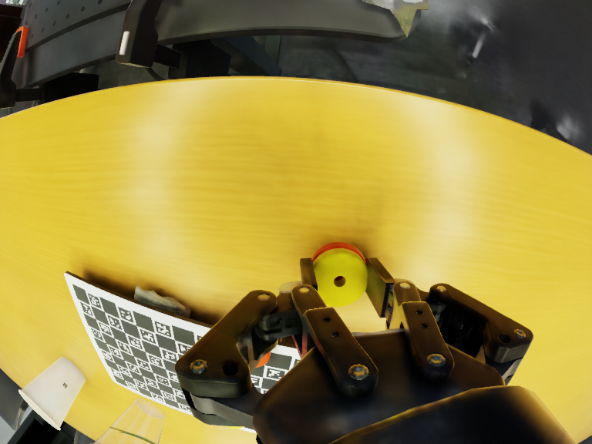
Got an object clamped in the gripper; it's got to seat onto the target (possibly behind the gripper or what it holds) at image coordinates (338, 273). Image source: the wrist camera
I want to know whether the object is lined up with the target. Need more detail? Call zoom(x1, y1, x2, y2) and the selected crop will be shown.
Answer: zoom(280, 230, 390, 340)
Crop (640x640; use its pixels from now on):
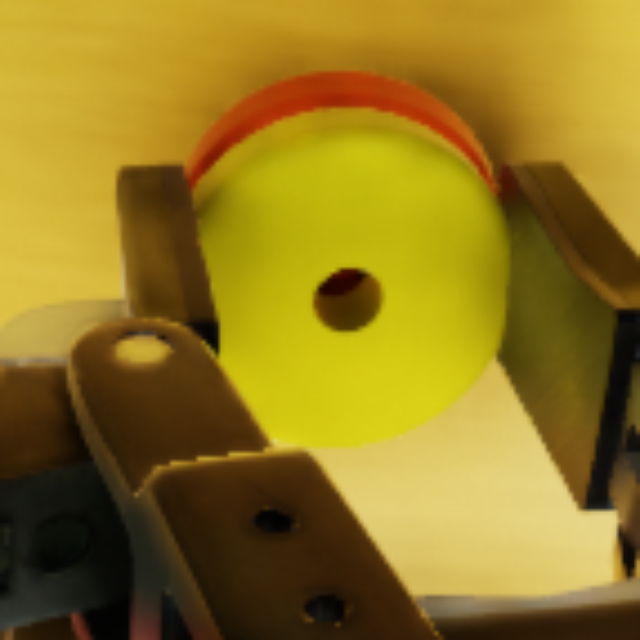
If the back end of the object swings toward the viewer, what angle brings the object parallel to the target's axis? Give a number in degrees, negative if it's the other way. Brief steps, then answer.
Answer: Leading end at x=334, y=266
10 mm back along its center line: x=350, y=304
If it were straight, that would be at x=337, y=315
The difference has a component of 9.1 px toward the viewer
At about 7.92 px/mm, that's 9.1 / 7.92 = 1.1 mm
Its back end leans asin(1.1 / 10) = 6° that way, so its leading end points away from the viewer
So: -6
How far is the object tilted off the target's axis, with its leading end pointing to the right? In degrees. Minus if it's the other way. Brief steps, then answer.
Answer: Leading end at x=334, y=266
10 mm back along its center line: x=350, y=304
If it were straight, that would be at x=337, y=315
The difference has a component of 12.9 px to the right
At about 9.49 px/mm, that's 12.9 / 9.49 = 1.4 mm
Its back end leans asin(1.4 / 10) = 8° that way, so its leading end points to the left
So: -8
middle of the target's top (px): x=338, y=251
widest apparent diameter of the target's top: 330 px
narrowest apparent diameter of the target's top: 283 px
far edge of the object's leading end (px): x=347, y=412
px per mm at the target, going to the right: 8.9
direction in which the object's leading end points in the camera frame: [-0.02, -0.22, 0.98]
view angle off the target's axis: 31°
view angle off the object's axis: 26°
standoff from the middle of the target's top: 3.3 mm
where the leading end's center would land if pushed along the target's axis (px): x=333, y=250
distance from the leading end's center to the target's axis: 0.6 mm
